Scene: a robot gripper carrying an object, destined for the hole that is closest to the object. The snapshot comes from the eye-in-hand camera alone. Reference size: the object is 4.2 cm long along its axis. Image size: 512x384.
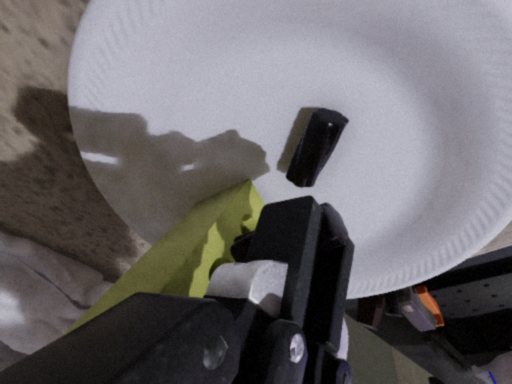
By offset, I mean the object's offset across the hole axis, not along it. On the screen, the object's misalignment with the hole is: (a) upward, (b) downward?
(a) upward

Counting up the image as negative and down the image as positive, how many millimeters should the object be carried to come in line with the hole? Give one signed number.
+7.3 mm

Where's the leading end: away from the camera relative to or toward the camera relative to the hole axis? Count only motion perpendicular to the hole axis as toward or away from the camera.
Away

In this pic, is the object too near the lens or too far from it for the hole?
Too far

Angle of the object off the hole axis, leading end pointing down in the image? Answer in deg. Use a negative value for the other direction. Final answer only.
3.3
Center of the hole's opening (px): x=224, y=278
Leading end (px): x=242, y=254
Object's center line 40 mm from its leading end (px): x=332, y=221
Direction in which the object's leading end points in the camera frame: [-0.79, 0.40, 0.48]

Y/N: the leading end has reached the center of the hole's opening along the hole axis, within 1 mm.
No
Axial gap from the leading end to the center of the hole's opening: 9.7 mm
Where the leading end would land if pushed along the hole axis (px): x=225, y=259
